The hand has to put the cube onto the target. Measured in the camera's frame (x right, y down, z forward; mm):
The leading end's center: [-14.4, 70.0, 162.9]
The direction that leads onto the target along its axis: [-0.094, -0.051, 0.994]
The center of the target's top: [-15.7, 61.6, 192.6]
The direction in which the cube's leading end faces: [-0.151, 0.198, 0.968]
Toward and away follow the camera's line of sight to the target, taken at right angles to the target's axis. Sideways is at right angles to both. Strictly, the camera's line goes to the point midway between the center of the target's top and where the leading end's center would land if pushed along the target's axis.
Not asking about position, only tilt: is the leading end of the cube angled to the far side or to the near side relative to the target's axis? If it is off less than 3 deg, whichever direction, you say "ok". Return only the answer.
far side
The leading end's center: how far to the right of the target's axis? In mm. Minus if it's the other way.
-1.7
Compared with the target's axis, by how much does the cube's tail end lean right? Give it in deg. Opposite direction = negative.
3.7
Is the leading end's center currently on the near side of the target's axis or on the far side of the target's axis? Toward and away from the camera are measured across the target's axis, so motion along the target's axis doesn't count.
far side
